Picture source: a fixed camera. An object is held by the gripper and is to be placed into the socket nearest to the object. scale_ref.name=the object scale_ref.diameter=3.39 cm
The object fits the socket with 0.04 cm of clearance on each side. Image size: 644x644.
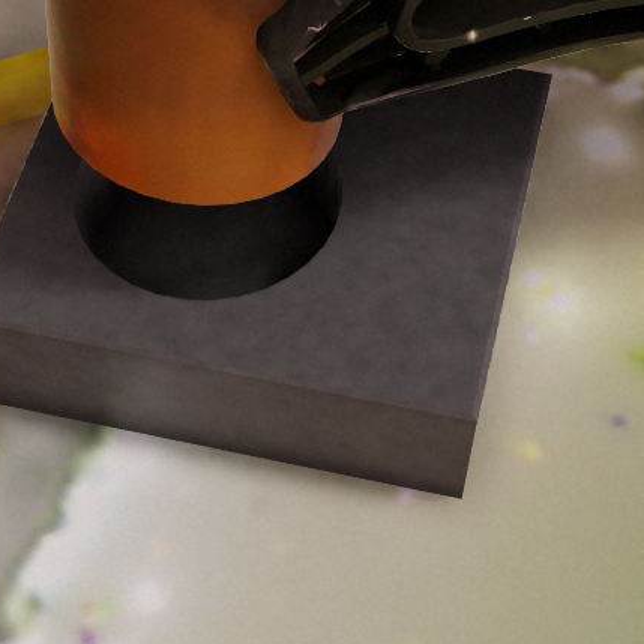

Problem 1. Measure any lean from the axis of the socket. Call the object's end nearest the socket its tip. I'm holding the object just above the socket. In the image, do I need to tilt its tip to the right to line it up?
Yes

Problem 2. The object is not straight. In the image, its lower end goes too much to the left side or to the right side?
left

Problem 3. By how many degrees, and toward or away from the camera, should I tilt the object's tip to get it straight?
2 degrees, away from the camera.

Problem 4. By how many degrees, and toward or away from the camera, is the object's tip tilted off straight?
2 degrees, toward the camera.

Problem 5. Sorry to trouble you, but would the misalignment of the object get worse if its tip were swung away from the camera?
No
